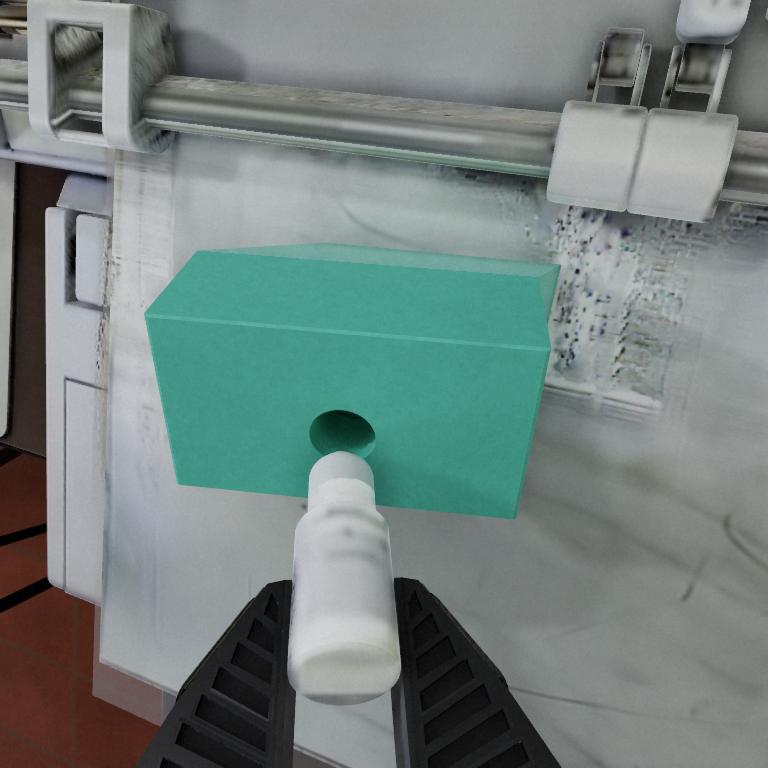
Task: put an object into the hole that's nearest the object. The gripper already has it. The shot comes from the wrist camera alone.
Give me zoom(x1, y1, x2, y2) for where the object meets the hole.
zoom(140, 340, 430, 630)
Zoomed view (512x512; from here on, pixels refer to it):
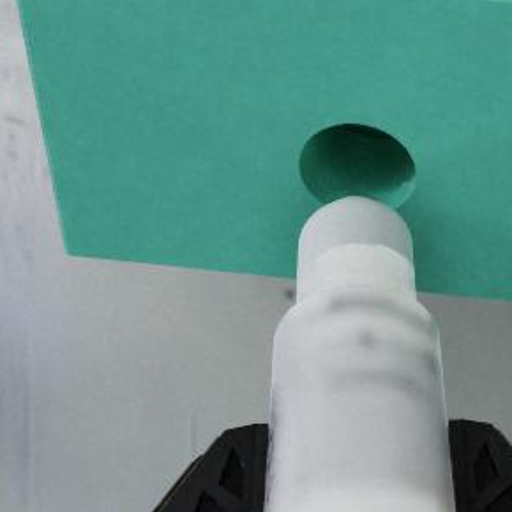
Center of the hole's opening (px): [357, 171]
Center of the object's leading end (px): [354, 213]
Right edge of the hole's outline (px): [414, 185]
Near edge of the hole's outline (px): [368, 125]
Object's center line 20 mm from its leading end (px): [356, 332]
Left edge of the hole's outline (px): [299, 157]
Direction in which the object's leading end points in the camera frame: [-0.06, -0.58, 0.81]
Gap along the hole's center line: 3.0 mm
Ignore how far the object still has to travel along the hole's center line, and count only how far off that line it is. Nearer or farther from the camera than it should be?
farther
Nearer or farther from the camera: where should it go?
nearer
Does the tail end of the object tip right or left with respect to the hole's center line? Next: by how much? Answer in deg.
Right, 10 deg
